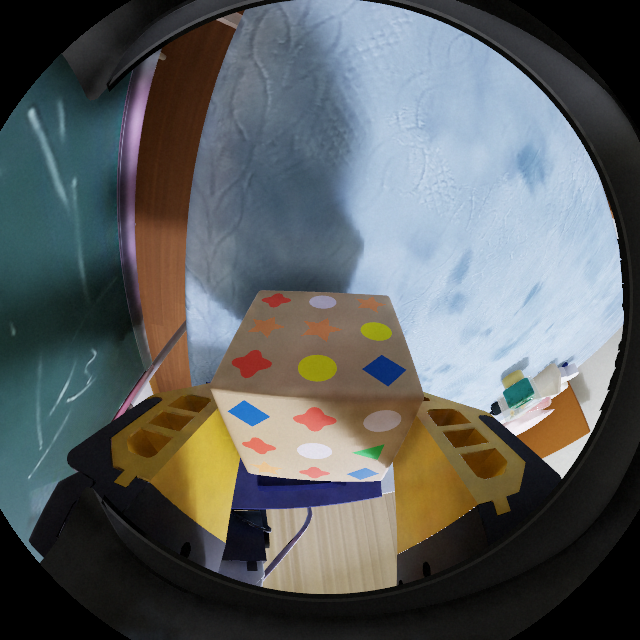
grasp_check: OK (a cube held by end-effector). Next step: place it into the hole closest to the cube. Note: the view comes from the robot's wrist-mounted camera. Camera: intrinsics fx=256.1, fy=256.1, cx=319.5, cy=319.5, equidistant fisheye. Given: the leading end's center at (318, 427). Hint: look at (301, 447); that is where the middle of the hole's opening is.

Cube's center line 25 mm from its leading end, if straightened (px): (335, 419)

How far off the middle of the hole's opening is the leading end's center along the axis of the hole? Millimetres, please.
Unclear when looking along the axis: about 42 to 61 mm. A look from the side would settle it.
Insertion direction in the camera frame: [-0.26, 0.50, 0.83]

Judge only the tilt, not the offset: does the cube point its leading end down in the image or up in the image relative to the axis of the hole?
Down

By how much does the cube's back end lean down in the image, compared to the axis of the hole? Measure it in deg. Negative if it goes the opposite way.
-26.2

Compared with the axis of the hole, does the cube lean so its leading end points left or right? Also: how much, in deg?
12.6 degrees right

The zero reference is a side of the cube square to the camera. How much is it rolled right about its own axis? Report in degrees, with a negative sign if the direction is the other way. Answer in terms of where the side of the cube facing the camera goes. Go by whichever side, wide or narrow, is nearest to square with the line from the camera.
-1.9
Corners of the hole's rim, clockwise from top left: (256, 403), (340, 405), (346, 486), (257, 491)

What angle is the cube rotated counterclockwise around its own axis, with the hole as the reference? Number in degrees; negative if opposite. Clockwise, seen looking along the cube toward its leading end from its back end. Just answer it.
-10.0

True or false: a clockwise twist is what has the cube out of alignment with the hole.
True
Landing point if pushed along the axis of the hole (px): (296, 436)

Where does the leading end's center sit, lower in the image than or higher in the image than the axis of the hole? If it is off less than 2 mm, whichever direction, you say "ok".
Higher
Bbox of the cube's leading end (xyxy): [247, 381, 382, 482]
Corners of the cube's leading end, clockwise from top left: (270, 381), (371, 386), (382, 482), (247, 474)

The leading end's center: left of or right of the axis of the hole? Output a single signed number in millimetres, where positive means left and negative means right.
3.7

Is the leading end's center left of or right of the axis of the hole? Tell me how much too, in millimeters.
3.7 mm left
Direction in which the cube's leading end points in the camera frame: [-0.02, 0.84, 0.54]
